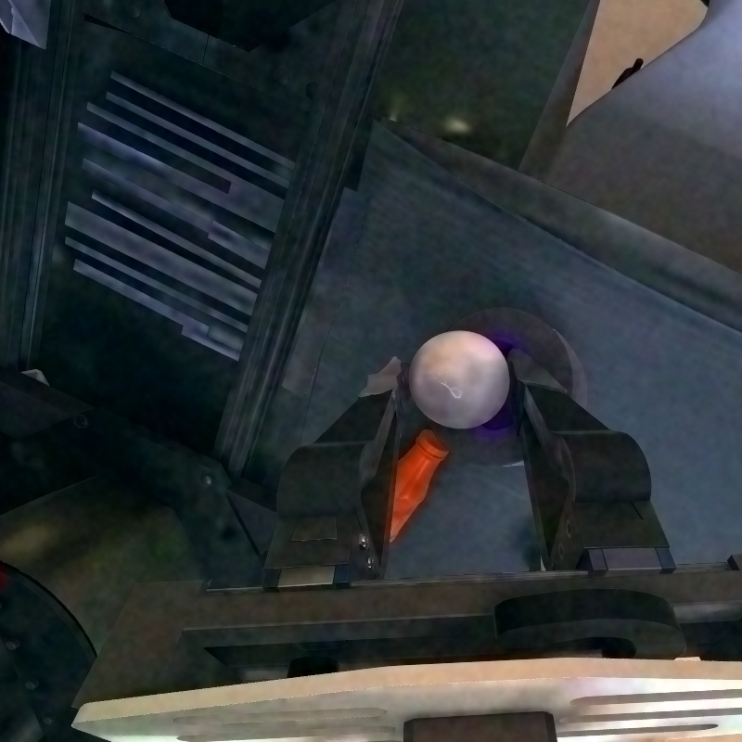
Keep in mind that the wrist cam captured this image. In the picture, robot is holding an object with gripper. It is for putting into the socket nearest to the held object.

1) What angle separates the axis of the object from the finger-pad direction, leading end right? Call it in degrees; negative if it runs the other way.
20

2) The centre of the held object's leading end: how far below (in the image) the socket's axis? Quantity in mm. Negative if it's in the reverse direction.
2.2

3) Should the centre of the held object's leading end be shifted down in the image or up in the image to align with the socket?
Up

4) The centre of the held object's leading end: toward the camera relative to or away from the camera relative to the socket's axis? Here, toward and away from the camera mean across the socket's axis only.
Away

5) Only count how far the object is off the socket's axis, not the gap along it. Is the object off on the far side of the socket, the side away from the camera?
Yes

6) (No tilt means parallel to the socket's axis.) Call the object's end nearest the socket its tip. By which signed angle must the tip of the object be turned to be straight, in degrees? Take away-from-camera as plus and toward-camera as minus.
-9°

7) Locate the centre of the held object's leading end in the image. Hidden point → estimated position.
[463, 380]

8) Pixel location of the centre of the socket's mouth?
[490, 384]

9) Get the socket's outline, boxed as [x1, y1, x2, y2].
[450, 340, 534, 430]

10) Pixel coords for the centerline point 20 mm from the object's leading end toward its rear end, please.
[446, 376]

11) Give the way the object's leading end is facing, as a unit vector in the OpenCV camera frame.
[0.31, 0.06, 0.95]

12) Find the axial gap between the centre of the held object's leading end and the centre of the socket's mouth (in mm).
18.3

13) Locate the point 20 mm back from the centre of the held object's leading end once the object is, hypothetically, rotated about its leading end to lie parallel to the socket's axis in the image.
[439, 371]
